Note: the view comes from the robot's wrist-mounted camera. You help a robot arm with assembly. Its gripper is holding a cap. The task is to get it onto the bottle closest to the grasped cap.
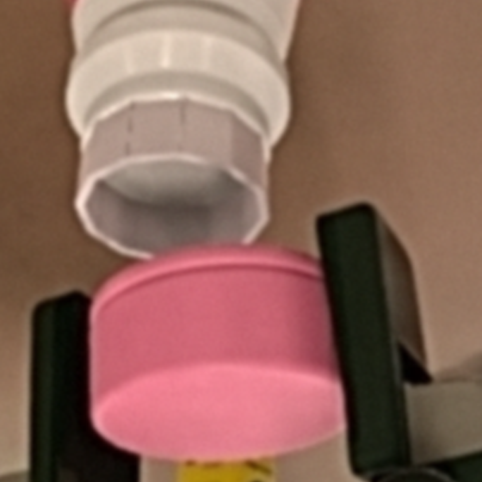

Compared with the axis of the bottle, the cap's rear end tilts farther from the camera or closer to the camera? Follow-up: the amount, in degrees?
0.6° farther
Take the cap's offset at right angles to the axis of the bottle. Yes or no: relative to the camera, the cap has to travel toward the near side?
No
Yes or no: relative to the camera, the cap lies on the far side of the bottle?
No
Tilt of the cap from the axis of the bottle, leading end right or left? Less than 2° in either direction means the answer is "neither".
Left
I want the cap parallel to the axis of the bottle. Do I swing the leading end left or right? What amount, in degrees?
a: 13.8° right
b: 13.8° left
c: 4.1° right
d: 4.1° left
c
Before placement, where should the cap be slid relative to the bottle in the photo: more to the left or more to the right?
It should be slid more to the left.
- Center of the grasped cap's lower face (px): x=221, y=307
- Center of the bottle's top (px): x=172, y=212
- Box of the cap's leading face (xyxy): [91, 239, 349, 359]
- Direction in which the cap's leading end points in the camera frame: [-0.04, -0.70, 0.71]
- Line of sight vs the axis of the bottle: 55.7°
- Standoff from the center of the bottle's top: 23 mm
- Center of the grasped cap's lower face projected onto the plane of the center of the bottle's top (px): x=222, y=187
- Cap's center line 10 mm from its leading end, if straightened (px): x=220, y=366
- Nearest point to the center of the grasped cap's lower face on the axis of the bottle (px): x=166, y=328
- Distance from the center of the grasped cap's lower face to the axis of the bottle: 12 mm
